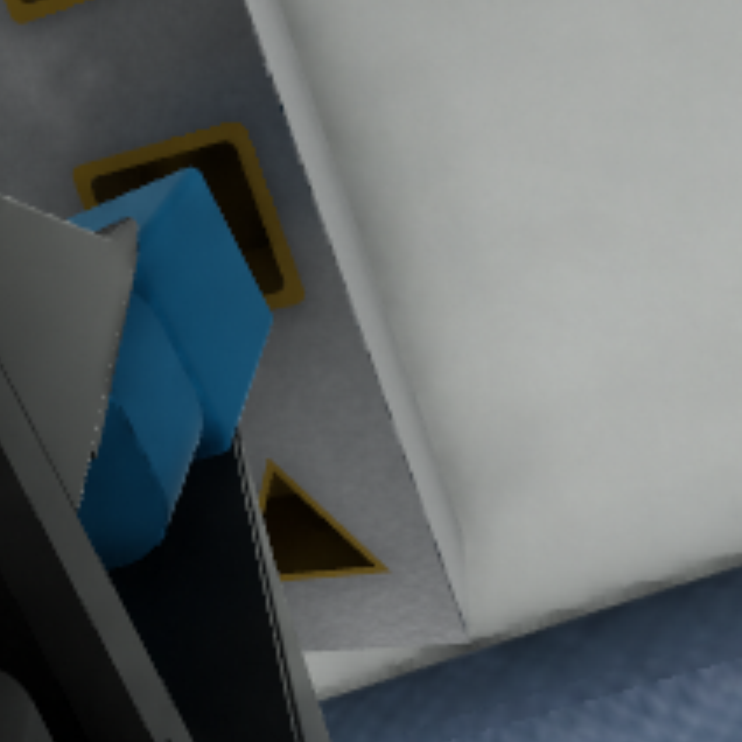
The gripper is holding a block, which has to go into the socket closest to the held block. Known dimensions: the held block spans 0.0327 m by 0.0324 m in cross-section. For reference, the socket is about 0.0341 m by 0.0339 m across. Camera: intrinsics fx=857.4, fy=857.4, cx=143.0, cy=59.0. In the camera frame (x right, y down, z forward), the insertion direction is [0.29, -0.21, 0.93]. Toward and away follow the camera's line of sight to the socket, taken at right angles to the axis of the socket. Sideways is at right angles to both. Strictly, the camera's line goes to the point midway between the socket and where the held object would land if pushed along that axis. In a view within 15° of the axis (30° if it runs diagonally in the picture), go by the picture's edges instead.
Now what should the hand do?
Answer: Twist the block 7.4 degrees clockwise, as seen from its back end. Shift the block 2.5 mm farther from the camera. Then guide it straight in.
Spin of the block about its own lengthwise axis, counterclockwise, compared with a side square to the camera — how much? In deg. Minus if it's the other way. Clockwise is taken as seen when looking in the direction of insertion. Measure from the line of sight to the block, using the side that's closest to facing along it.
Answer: -32.3
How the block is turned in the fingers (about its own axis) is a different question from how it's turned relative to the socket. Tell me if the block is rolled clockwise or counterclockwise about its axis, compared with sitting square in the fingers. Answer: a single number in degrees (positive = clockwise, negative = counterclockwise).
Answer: -0.6
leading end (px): (160, 273)
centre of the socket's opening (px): (185, 233)
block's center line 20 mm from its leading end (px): (127, 324)
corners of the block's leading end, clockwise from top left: (50, 225), (196, 162), (277, 323), (127, 375)
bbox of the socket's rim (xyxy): [87, 138, 287, 320]
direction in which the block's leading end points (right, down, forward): [0.29, -0.19, 0.94]
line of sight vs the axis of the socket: 27.5 degrees
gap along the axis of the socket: 23.5 mm
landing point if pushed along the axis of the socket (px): (190, 224)
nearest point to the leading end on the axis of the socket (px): (154, 283)
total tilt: 1.3 degrees
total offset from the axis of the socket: 2.5 mm
